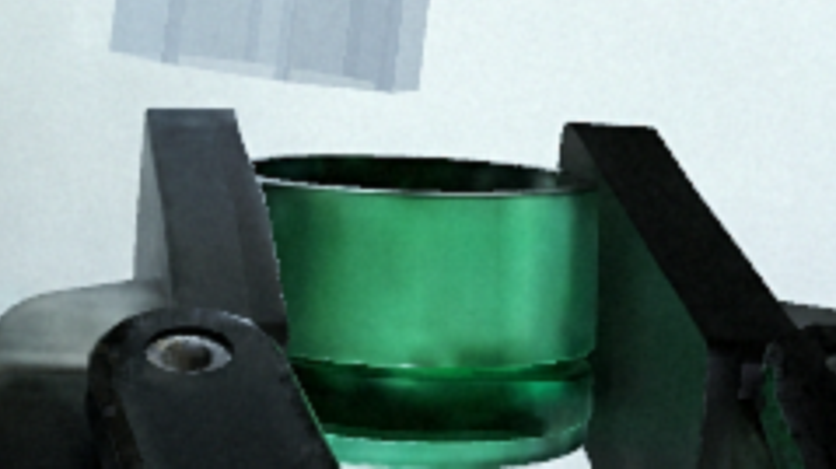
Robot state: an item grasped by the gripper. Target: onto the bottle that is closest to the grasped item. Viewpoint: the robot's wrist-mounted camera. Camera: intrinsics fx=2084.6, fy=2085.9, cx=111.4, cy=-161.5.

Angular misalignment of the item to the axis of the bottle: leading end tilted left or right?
Left
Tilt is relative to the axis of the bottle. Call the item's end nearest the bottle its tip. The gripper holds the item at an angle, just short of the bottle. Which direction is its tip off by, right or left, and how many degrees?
Left, 6 degrees
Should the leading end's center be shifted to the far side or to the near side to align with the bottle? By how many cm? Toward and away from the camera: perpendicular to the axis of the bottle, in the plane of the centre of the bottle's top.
Hard to tell from this view: somewhere between 0.5 cm to the near side and 1.5 cm to the far side. I'd look again from closer, or from another side.
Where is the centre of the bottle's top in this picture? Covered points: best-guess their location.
[263, 71]
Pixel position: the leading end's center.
[404, 171]
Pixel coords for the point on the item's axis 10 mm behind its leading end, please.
[402, 299]
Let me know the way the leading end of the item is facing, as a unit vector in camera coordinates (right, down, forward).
[0.03, -1.00, 0.06]
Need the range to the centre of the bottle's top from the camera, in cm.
17.1 cm
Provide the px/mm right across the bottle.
12.4
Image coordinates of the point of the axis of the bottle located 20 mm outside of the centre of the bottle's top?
[232, 318]
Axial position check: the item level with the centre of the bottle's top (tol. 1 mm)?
No
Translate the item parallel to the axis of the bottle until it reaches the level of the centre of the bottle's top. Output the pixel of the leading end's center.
[414, 93]
